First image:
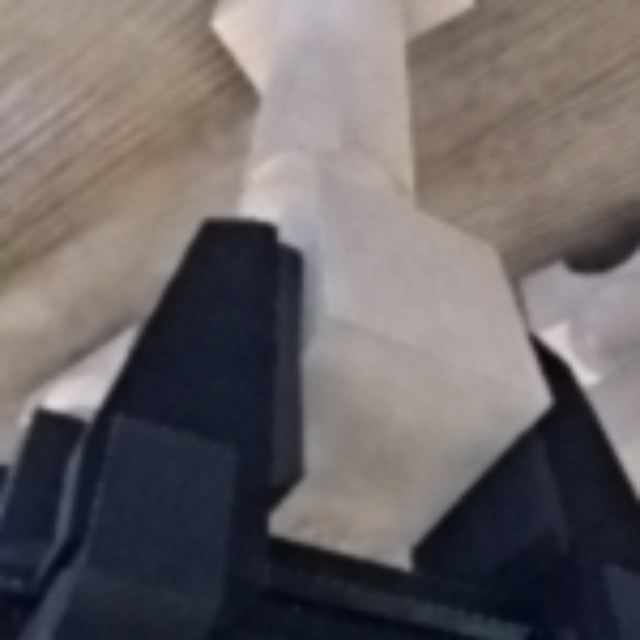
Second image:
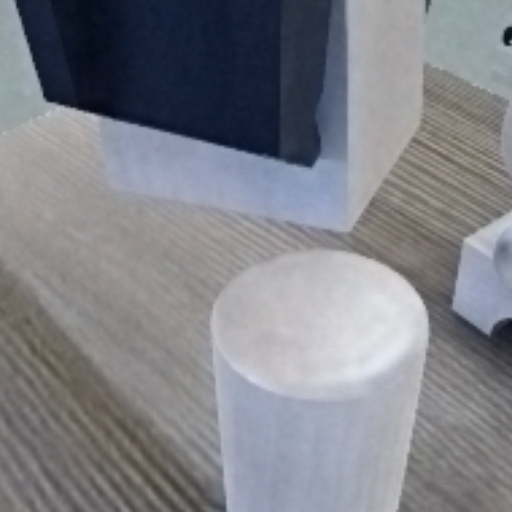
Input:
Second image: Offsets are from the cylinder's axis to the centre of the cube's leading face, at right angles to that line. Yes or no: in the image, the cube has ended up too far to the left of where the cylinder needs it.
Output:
Yes
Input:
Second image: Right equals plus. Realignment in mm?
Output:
6.1 mm
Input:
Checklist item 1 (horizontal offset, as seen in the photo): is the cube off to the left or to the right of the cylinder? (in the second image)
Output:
Left
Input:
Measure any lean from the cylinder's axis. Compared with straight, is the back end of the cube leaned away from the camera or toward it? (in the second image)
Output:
Away from the camera
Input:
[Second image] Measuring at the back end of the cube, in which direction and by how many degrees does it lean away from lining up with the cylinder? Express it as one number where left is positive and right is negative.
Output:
+2°
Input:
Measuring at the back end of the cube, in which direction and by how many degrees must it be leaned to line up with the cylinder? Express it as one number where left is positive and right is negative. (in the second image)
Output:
-2°
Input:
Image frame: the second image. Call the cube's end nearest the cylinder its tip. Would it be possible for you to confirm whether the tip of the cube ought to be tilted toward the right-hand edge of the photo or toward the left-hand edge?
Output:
It ought to be tilted toward the left-hand edge.
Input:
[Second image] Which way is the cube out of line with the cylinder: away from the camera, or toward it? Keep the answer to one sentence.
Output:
It is out of line away from the camera.
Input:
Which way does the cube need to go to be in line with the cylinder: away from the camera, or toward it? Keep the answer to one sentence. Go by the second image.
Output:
It needs to go toward the camera.
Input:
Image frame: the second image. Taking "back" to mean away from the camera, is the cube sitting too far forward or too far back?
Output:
too far back
